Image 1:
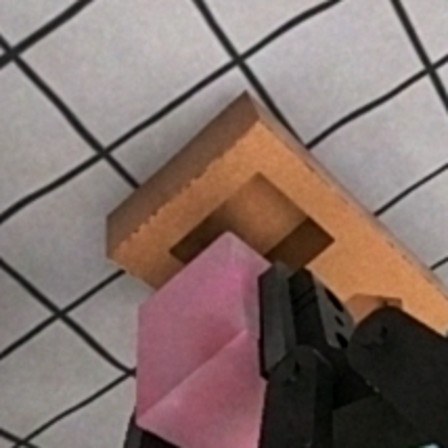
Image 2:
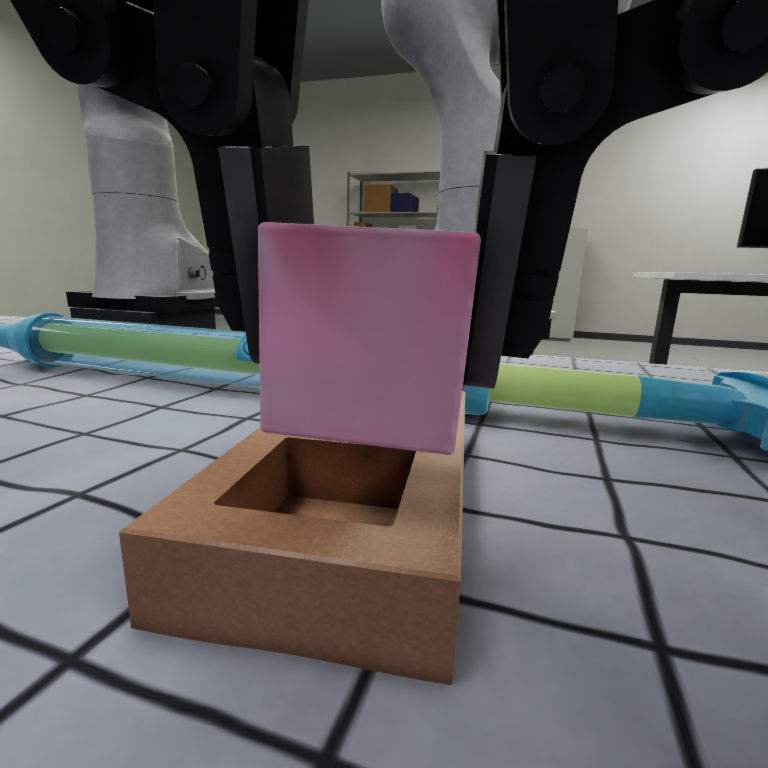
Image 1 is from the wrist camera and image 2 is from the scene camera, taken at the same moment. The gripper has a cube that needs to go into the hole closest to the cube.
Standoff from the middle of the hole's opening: 17.1 mm
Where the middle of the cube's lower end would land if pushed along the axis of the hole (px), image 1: [217, 261]
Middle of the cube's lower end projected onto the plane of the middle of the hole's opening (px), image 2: [371, 487]
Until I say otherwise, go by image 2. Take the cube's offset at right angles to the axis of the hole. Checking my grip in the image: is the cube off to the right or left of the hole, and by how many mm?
Right, 9.3 mm
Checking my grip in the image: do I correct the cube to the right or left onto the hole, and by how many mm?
Left, 9.3 mm
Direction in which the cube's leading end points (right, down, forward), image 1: [-0.18, -0.43, 0.89]
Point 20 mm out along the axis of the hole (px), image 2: [329, 387]
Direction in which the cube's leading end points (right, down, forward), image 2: [-0.06, 0.96, 0.28]
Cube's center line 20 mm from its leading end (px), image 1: [237, 361]
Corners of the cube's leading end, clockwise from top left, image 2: [258, 433], [320, 380], [457, 394], [454, 458]
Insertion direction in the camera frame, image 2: [-0.03, 0.97, 0.25]
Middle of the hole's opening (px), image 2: [329, 473]
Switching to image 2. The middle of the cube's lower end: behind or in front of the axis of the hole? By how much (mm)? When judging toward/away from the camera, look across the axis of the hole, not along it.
7.1 mm in front
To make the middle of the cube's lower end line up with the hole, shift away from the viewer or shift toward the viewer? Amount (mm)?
7.1 mm away
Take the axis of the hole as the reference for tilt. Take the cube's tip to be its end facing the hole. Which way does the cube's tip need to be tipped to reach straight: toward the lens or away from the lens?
Toward the lens, by 2°.
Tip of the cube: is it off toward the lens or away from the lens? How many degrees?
Away from the lens, 2°
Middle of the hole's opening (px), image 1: [254, 246]
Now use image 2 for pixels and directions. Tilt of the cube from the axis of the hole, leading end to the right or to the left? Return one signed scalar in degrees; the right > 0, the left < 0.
-1
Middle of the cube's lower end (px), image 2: [373, 410]
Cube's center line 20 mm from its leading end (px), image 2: [379, 312]
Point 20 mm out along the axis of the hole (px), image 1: [270, 292]
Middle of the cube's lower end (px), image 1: [227, 302]
